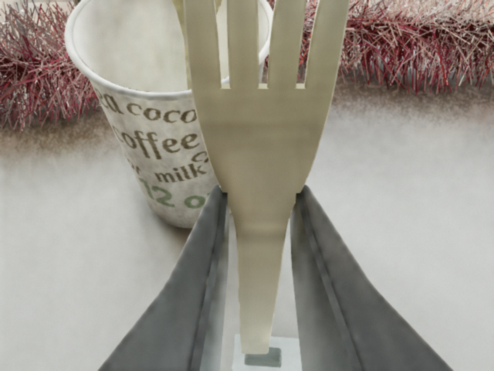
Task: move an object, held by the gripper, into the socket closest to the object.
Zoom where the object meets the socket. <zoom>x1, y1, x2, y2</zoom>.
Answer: <zoom>200, 271, 300, 371</zoom>
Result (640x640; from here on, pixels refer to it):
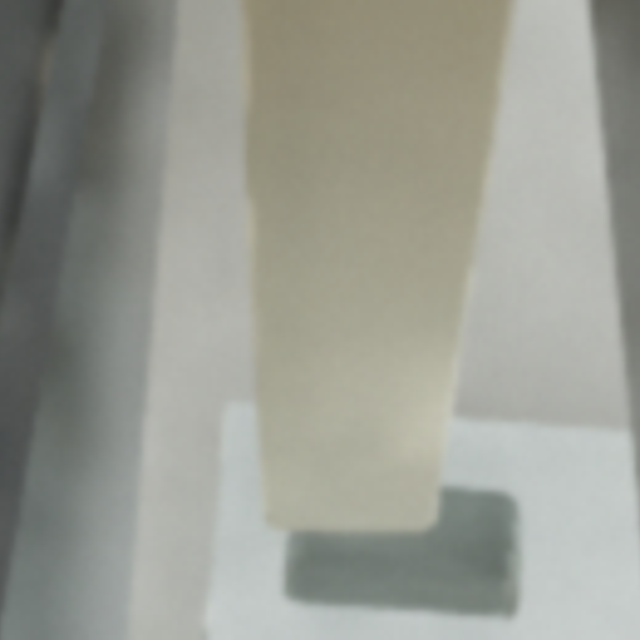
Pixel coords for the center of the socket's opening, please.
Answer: [403, 545]
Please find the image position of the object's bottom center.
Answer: [349, 503]
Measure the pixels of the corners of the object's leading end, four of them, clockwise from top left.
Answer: [264, 475], [434, 475], [435, 532], [263, 531]
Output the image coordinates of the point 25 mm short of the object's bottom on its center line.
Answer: [355, 348]
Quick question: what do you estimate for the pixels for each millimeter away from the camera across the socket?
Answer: 16.3
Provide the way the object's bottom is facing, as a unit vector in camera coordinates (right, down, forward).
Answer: [0.00, 0.58, 0.82]
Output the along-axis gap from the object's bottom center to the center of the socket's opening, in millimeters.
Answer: 20.3
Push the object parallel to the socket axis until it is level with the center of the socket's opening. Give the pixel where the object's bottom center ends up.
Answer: [345, 615]
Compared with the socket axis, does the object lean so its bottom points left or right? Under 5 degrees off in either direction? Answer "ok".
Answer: ok
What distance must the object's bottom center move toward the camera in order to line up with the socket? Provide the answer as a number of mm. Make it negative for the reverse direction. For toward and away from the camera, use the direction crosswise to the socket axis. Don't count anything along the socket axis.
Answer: -4.5
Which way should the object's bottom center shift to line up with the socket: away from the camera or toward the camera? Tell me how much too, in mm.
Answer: 4.5 mm away
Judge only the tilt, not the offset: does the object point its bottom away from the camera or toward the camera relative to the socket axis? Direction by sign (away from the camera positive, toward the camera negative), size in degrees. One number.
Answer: 2
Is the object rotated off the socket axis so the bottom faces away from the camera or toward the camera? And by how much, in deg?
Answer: 2 degrees away
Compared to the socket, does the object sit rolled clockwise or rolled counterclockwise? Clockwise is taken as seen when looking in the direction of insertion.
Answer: Counterclockwise
